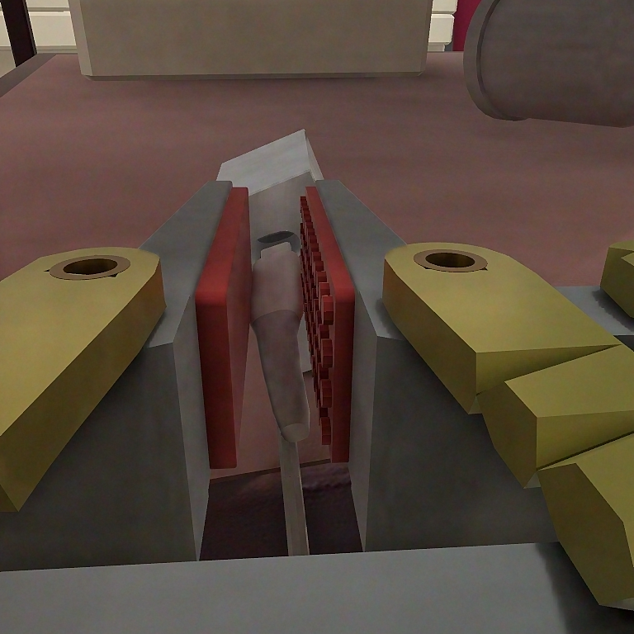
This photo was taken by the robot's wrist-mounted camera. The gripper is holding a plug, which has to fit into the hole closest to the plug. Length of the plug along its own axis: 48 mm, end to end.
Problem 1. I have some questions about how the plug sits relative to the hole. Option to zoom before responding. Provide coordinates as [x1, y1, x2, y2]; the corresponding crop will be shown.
[160, 150, 380, 370]
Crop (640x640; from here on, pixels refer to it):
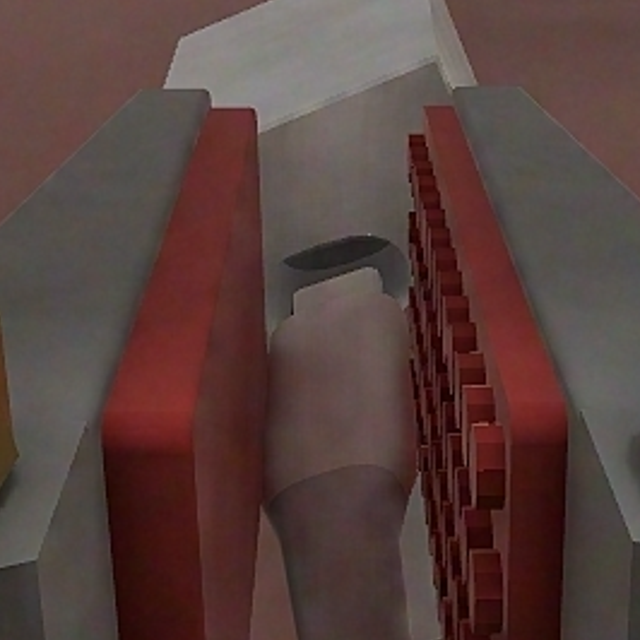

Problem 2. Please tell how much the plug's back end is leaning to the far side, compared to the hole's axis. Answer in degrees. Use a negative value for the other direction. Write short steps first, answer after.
If it were straight, the plug would be seen about 24° from end-on
It's seen about 29° from end-on
Its back end leans 29 - 24 = 5° to the far side, so its leading end points to the near side
Final answer: +5

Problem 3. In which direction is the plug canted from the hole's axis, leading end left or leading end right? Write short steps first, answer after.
Leading end at (336, 285)
30 mm back along its center line: (350, 532)
If it were straight, that would be at (331, 495)
The difference has a component of 19.7 px right
At about 17.04 px/mm, that's 19.7 / 17.04 = 1.2 mm
Its back end leans asin(1.2 / 30) = 2° that way, so its leading end points left
Final answer: Left

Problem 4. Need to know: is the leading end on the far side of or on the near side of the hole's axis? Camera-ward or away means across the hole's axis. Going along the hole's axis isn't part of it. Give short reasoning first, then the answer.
Leading end at (336, 285), hole at (334, 293)
Gap along the axis ≈ 11.0 mm
Pushed straight in, it lands at (337, 229)
Its miss has a component of 64.1 px to the near side
Scale that way ≈ 11.46 px/mm
Offset = 64.1 / 11.46 = 5.6 mm
Final answer: Near side

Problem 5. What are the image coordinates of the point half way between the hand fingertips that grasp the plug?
(335, 273)

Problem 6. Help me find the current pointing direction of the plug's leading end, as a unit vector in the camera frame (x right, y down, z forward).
[-0.09, -0.59, 0.80]

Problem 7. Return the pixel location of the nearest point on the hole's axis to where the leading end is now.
(333, 353)
